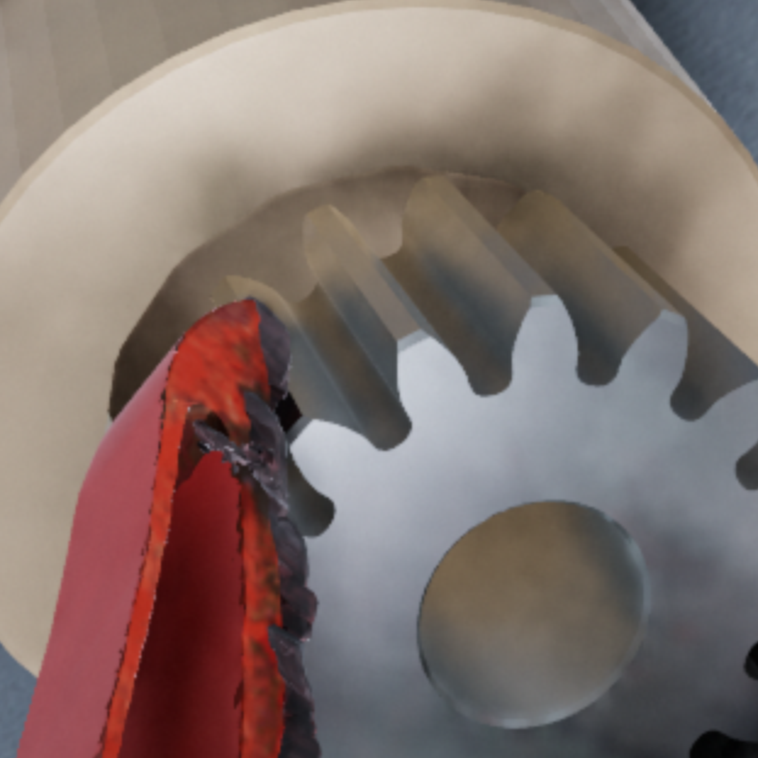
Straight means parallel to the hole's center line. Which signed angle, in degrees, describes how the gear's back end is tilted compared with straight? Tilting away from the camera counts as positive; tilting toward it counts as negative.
-8°

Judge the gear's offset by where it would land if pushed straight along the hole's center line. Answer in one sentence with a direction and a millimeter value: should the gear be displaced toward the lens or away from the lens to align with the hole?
It should be displaced 2.9 mm away from the lens.

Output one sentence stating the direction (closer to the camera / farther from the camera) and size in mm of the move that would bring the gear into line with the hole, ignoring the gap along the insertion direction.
Move it 2.9 mm farther from the camera.

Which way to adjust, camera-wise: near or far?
Far.

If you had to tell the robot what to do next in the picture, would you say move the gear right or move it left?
I'd say move it left.

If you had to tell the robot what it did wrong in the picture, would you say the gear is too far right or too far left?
I'd say it's too far right.

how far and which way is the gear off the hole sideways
2.2 mm right

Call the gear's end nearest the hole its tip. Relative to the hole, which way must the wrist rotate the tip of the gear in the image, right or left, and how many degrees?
Right, 6 degrees

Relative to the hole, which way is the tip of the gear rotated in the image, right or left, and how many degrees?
Left, 6 degrees

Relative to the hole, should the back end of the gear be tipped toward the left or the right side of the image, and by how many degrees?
Toward the left side, 6 degrees
